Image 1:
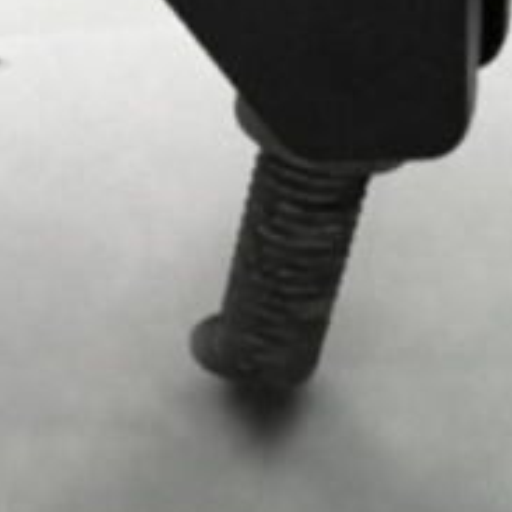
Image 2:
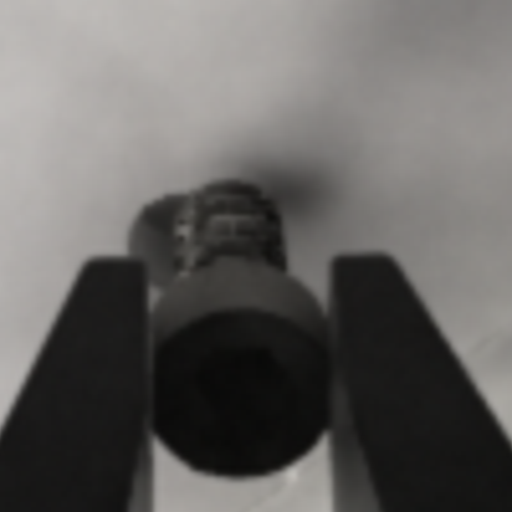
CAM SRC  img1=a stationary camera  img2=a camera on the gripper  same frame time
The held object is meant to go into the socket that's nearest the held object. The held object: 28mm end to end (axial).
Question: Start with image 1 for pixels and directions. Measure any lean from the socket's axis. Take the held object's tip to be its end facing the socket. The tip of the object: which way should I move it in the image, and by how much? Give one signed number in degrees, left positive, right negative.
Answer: -7°
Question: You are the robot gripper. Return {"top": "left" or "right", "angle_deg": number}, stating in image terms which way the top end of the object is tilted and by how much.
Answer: {"top": "right", "angle_deg": 7}
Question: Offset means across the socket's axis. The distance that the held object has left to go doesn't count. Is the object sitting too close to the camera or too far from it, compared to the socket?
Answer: Too close
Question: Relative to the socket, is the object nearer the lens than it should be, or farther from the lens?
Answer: Nearer
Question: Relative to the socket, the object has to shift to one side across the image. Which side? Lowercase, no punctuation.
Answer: left
